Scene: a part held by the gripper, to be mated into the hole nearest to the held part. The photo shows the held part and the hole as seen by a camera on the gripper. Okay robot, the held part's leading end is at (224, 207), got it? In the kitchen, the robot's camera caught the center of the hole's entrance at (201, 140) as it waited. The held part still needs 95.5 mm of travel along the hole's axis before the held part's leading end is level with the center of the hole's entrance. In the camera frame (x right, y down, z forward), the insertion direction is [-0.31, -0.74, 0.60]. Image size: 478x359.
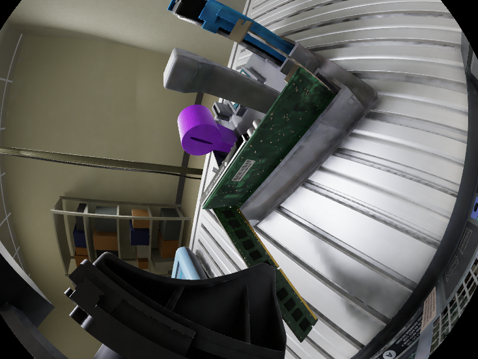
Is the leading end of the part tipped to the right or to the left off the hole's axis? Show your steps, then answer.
Leading end at (224, 207)
50 mm back along its center line: (254, 252)
If it were straight, that would be at (243, 257)
The difference has a component of 12.7 px to the right
At about 1.23 px/mm, that's 12.7 / 1.23 = 10.3 mm
Its tail end leans asin(10.3 / 50) = 12° that way, so its leading end points to the left
So: Left
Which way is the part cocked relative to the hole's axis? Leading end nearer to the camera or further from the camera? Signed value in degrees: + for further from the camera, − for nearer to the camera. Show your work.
If it were straight, the part would be seen about 63° from end-on
It's seen about 65° from end-on
Its tail end leans 65 - 63 = 2° further from the camera, so its leading end points nearer to the camera
So: -2
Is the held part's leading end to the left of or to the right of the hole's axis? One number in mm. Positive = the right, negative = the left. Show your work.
Leading end at (224, 207), hole at (201, 140)
Gap along the axis ≈ 95.5 mm
Pushed straight in, it lands at (202, 140)
Its miss has a component of 0.6 px to the right
Scale that way ≈ 0.81 px/mm
Offset = 0.6 / 0.81 = 0.7 mm
So: 0.7
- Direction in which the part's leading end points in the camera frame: [-0.50, -0.68, 0.54]
